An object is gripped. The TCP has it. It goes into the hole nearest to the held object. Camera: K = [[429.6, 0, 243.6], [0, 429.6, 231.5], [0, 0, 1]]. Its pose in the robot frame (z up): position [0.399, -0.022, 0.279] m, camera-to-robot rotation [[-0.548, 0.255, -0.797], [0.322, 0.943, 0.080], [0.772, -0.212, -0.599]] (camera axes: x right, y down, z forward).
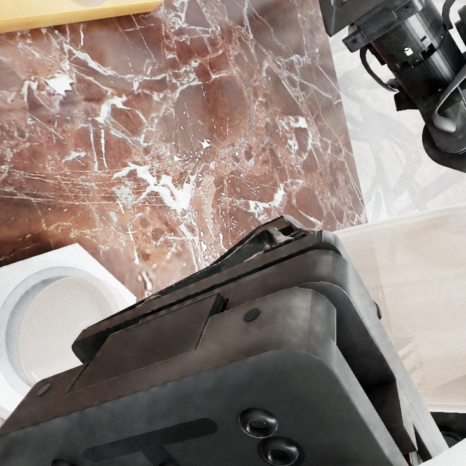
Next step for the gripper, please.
Move the object 4 mm up in the image and 6 mm away from the camera. Then push it straight in.
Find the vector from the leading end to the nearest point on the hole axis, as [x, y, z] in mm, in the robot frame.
[-7.0, -1.5, 0.0]
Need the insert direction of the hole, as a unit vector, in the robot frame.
[0.00, 0.00, -1.00]
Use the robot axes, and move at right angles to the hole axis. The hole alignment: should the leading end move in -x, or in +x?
-x
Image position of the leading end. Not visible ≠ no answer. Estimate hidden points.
[81, 337]
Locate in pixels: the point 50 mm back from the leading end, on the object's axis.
[135, 332]
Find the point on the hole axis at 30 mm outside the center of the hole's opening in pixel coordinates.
[94, 328]
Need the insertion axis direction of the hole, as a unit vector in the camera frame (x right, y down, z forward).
[-0.77, 0.21, 0.60]
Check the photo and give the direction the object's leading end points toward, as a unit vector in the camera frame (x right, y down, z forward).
[-0.76, 0.20, 0.62]
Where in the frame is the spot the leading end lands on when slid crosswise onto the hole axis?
[90, 329]
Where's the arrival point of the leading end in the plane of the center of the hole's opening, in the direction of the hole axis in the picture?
[56, 340]
